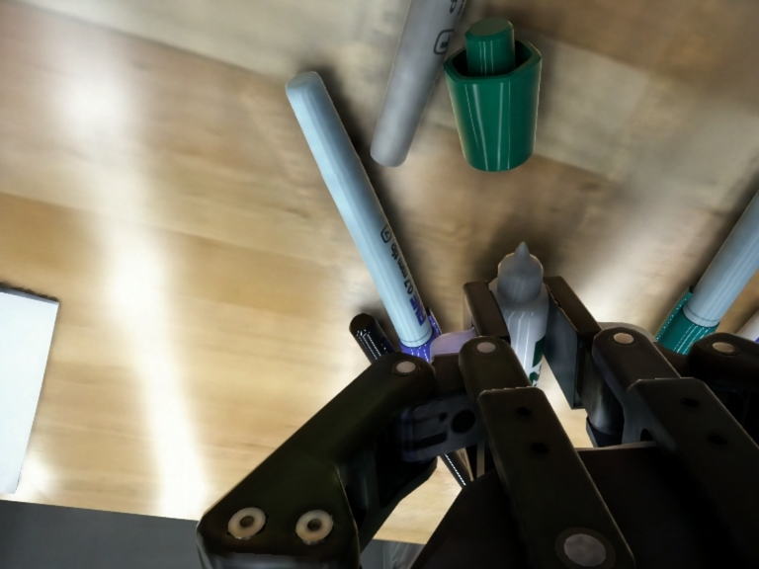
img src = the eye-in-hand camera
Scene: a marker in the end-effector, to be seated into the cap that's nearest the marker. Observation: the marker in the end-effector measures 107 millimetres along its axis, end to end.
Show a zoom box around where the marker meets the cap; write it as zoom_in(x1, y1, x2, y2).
zoom_in(330, 90, 620, 380)
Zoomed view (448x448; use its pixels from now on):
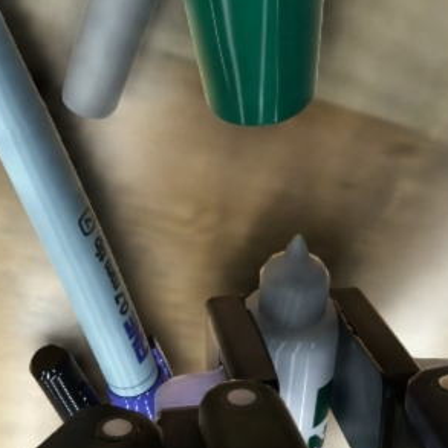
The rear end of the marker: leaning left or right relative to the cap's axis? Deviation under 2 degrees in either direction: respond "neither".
left
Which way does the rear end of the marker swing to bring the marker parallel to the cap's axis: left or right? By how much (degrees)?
right, 7 degrees
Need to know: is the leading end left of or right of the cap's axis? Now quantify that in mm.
right, 4.7 mm
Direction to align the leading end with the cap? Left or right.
left
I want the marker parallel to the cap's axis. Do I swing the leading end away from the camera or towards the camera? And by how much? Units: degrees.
towards, 11 degrees
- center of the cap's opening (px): (260, 94)
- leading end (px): (298, 236)
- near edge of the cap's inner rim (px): (261, 123)
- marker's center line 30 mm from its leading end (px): (283, 370)
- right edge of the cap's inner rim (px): (310, 89)
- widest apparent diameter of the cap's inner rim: 99 px
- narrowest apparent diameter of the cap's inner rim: 54 px
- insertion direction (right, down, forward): [-0.20, -0.68, -0.70]
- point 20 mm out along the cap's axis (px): (267, 199)
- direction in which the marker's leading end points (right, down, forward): [-0.06, -0.81, -0.59]
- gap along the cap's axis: 29.1 mm
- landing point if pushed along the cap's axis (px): (293, 89)
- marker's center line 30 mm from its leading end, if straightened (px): (302, 350)
